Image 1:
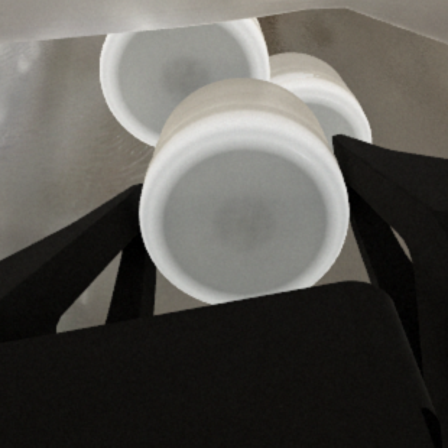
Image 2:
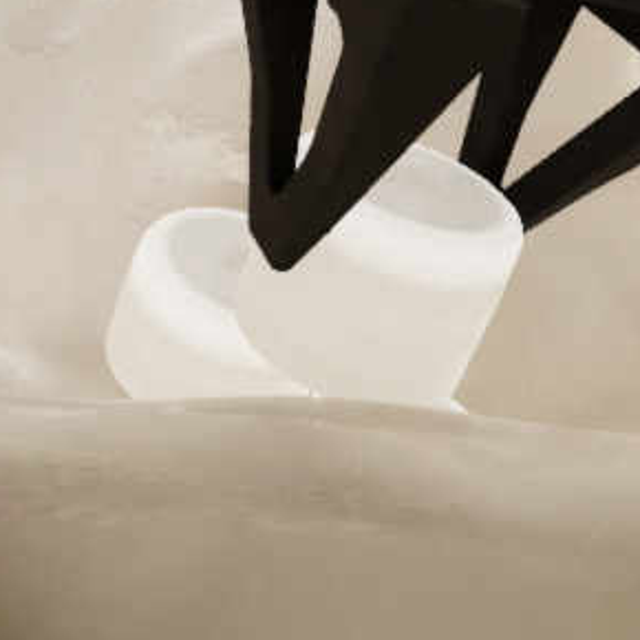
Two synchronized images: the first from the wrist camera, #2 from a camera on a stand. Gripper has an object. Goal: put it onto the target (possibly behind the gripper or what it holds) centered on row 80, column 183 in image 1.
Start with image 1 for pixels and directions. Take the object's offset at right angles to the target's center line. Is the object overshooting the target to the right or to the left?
right
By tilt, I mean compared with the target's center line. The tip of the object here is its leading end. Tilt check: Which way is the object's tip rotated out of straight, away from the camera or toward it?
The tip is rotated 4° away from the camera.
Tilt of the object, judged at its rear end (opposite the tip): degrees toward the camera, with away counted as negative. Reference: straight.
4°
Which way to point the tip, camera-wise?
Toward the camera.
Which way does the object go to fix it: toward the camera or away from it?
Toward the camera, 24.7 mm.
